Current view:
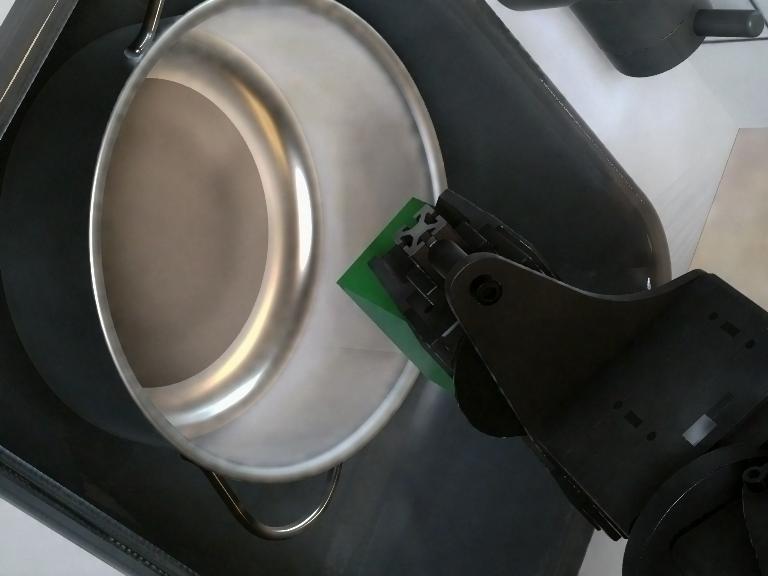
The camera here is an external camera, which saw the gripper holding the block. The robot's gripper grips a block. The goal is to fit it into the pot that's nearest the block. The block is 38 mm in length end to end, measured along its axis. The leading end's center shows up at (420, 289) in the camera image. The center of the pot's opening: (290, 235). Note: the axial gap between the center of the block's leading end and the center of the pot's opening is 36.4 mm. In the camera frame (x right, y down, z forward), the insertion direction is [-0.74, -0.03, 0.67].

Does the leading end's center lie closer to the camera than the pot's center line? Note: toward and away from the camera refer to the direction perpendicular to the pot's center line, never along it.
no
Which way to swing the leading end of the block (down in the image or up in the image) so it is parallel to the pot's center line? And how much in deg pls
down, 13 deg
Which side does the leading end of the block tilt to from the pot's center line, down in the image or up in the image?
up
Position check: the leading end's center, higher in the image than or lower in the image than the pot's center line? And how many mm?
lower, 12.0 mm
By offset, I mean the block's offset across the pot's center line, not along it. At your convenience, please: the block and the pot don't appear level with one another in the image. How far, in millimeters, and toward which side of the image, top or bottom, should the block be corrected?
Toward the top, 12.0 mm
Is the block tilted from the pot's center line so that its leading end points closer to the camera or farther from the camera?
farther
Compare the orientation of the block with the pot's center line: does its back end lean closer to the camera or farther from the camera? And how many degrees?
closer, 17 deg
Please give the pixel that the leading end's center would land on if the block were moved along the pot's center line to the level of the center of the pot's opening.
(310, 284)
